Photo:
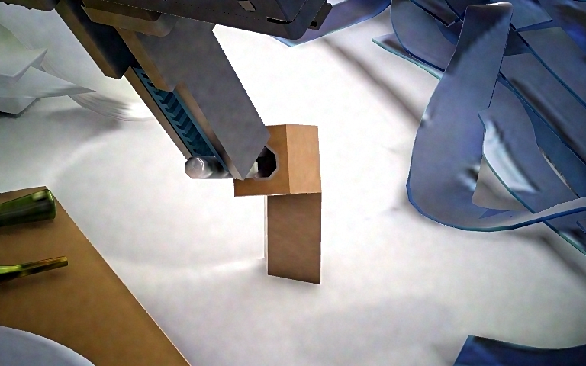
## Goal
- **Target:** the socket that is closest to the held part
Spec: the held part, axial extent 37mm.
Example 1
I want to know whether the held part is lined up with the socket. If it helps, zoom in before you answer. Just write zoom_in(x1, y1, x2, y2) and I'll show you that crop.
zoom_in(170, 110, 290, 230)
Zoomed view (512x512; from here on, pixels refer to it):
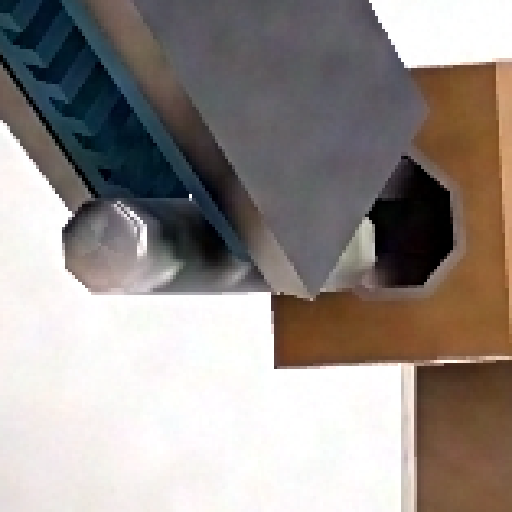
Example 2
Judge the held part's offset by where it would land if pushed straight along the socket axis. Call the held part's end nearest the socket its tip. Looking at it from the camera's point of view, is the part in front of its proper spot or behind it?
behind
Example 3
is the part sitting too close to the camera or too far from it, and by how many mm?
too far from the camera, 2.7 mm
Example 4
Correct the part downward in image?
No
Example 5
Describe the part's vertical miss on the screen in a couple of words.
Too far down
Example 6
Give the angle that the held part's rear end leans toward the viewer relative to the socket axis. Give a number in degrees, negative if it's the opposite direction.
-1
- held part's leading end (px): x=338, y=245
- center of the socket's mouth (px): x=388, y=222
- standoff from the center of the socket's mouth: 2.7 mm
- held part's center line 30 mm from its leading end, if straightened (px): x=157, y=246
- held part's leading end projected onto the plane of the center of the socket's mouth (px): x=354, y=245
